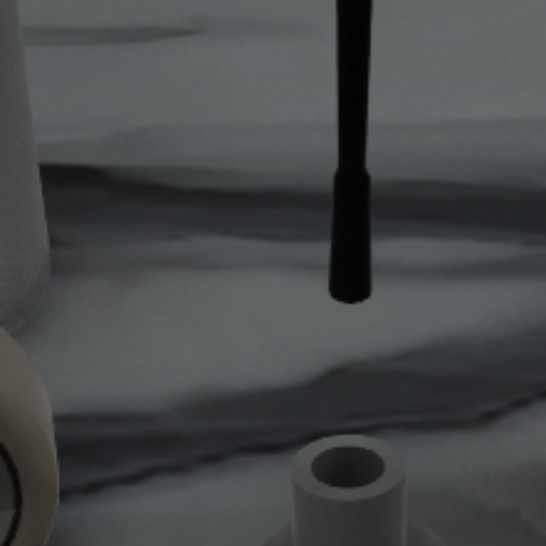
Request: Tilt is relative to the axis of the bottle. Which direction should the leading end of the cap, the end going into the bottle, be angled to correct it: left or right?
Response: right

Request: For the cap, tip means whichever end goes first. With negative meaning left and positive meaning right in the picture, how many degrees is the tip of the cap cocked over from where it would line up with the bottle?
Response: -2°

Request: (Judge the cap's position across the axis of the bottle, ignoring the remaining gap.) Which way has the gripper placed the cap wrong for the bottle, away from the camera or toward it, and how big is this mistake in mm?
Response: Away from the camera, 2.0 mm.

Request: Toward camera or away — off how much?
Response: 2.0 mm away from the camera.

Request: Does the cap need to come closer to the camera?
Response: Yes.

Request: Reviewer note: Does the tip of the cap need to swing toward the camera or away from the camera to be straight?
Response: The tip needs to swing 7° toward the camera.

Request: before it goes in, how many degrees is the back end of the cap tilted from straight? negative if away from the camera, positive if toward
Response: +7°

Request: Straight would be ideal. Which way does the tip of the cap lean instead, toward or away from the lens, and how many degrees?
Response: Away from the lens, 7°
